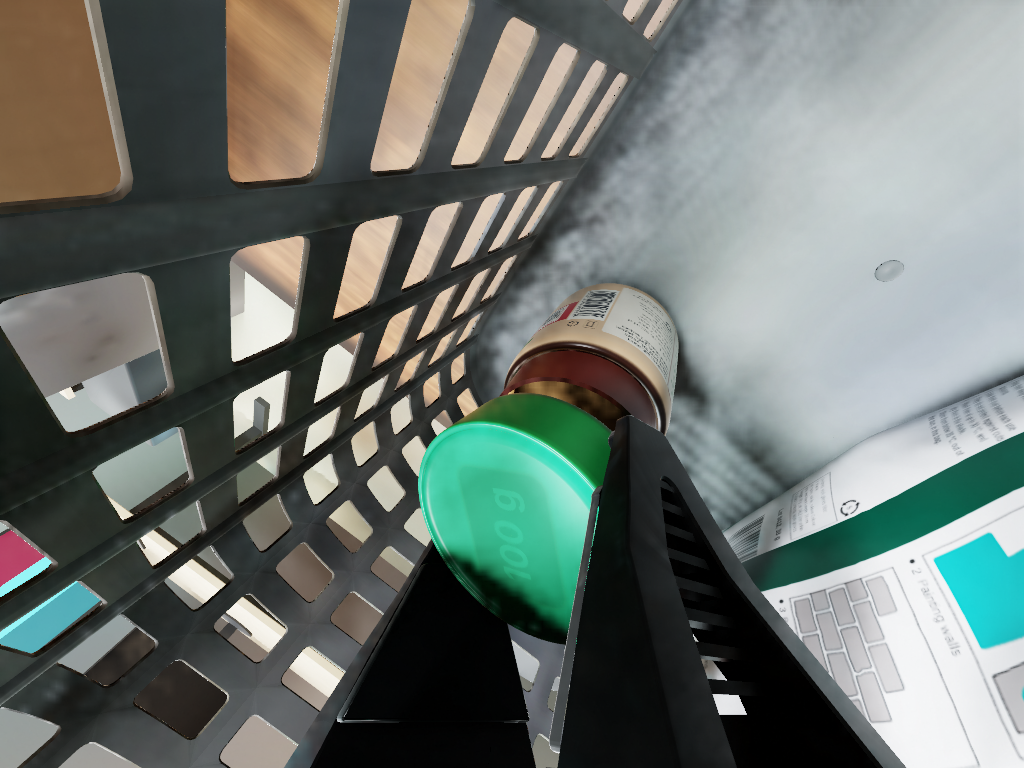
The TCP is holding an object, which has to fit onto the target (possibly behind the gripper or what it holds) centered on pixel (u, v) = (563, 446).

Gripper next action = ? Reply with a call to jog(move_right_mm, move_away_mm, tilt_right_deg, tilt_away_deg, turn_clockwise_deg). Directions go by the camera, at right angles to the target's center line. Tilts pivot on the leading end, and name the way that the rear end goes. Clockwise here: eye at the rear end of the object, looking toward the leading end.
jog(-0.7, 2.8, 12, 10, 0)

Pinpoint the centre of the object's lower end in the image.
(543, 497)

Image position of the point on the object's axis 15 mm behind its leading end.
(518, 526)

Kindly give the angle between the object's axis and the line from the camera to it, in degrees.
45°

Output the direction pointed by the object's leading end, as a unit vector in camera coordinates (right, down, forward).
[0.53, -0.31, 0.79]

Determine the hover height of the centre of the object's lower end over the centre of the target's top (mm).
25.8 mm

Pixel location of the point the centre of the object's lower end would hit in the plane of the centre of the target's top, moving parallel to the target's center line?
(568, 442)

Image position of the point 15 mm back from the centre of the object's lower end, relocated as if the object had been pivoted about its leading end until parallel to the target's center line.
(525, 538)

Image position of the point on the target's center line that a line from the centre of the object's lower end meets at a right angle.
(539, 501)
